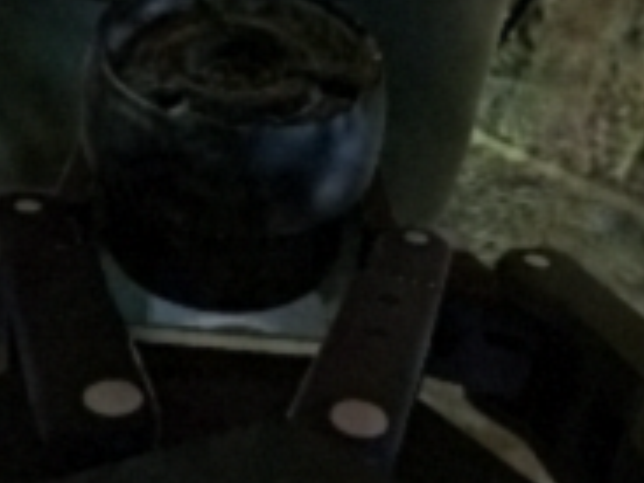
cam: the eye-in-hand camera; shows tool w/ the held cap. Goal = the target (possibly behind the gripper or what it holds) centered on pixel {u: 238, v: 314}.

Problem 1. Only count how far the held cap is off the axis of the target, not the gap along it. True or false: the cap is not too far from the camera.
True
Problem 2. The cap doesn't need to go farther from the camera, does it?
Yes, it does.
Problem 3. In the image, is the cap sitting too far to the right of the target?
No
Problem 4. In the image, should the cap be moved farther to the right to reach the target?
Yes
